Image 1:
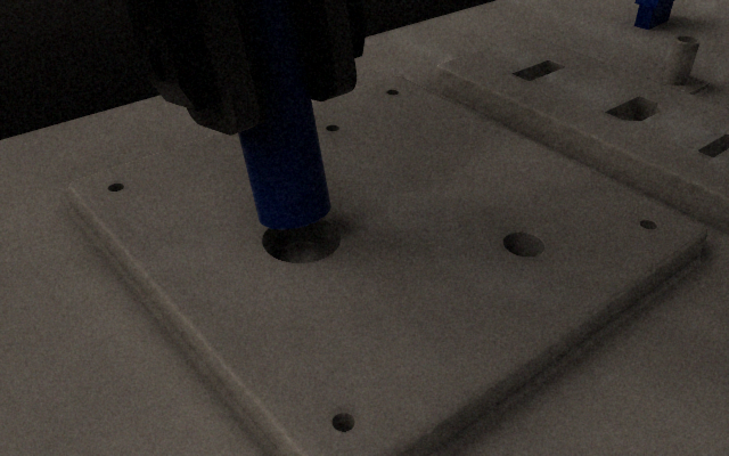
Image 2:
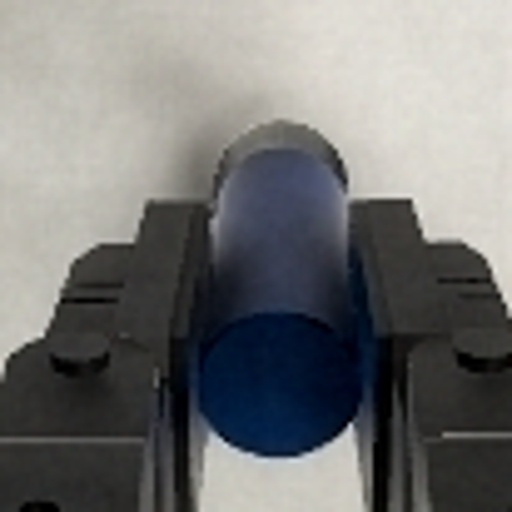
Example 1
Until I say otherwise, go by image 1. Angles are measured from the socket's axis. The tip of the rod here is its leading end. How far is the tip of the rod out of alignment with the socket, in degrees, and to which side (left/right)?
9 degrees, right
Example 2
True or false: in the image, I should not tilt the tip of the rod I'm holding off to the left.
False
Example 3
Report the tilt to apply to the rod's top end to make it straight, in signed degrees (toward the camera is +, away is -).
+11°
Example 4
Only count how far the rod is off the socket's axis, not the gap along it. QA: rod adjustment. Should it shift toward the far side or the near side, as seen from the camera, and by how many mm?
Near side, 1 mm
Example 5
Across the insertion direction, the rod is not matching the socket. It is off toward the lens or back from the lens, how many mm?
Back from the lens, 1 mm.
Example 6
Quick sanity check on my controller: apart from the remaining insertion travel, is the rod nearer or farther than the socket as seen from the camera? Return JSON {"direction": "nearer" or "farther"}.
{"direction": "farther"}
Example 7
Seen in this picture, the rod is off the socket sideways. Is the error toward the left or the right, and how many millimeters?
Toward the left, 1 mm
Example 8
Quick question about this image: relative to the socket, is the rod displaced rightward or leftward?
It's displaced leftward.
